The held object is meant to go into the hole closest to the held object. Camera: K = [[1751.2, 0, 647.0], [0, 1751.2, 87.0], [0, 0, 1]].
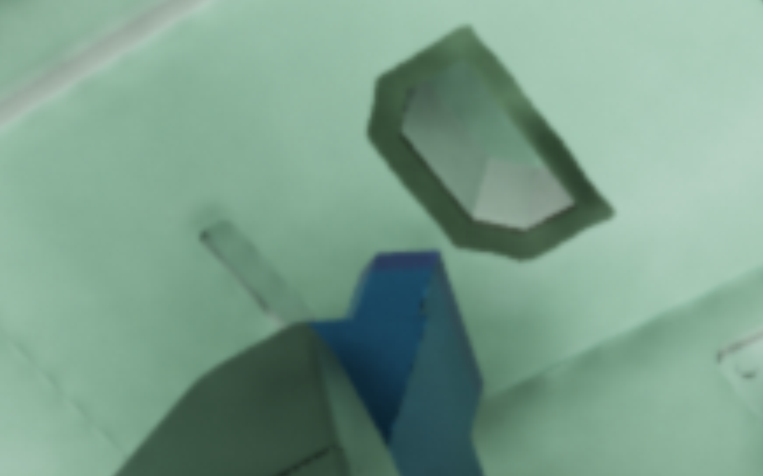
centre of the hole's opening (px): (476, 156)
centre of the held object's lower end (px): (421, 321)
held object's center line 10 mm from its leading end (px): (395, 404)
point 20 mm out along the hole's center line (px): (438, 287)
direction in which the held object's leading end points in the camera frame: [0.12, -0.60, 0.79]
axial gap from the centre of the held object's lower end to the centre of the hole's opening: 12.2 mm
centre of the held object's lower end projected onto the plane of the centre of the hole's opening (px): (444, 242)
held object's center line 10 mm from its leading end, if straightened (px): (399, 394)
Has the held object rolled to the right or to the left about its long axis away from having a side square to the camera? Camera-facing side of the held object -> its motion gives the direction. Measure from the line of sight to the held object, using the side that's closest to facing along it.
left
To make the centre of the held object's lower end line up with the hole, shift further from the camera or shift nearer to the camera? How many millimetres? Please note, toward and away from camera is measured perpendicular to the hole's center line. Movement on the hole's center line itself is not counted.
nearer, 10.4 mm
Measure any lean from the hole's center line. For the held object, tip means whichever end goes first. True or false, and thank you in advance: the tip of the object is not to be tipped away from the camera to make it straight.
False
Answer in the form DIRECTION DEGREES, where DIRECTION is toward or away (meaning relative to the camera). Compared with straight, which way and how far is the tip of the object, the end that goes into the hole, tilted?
toward 7
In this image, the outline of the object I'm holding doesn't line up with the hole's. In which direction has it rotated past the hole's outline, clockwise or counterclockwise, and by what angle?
Clockwise, 21°.
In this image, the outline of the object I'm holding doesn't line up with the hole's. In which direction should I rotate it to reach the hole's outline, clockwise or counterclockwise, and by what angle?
Counterclockwise, 21°.
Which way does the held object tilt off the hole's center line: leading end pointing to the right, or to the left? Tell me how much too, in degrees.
right, 1 degree
